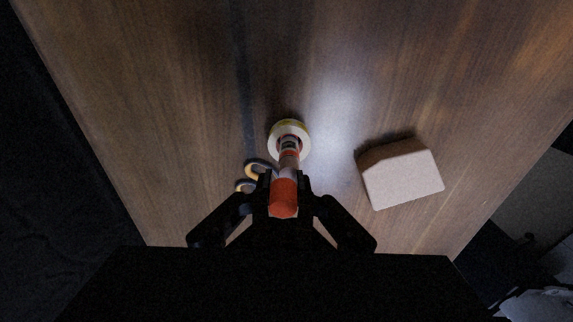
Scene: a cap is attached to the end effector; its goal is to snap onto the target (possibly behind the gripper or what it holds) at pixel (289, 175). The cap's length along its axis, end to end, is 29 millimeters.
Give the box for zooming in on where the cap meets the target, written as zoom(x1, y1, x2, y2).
zoom(230, 140, 330, 240)
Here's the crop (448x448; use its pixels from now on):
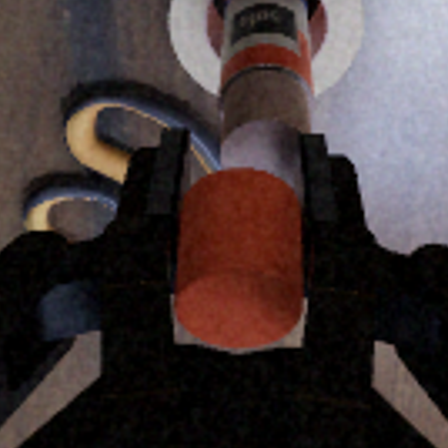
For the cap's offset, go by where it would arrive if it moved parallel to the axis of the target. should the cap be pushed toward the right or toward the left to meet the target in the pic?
toward the right
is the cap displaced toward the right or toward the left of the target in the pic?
toward the left
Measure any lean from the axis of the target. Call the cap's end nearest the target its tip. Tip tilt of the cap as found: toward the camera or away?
As found, the tip is tilted 7° toward the camera.
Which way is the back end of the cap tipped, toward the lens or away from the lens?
Away from the lens
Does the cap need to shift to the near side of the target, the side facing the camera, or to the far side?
far
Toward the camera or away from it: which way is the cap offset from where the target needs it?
Toward
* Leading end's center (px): [241, 209]
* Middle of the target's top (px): [266, 157]
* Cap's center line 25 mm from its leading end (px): [238, 297]
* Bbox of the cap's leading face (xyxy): [182, 167, 299, 248]
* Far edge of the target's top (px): [265, 194]
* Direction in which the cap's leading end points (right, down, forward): [0.01, -0.63, 0.78]
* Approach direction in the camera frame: [0.01, -0.53, 0.85]
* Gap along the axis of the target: 24.6 mm
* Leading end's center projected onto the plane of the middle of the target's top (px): [243, 147]
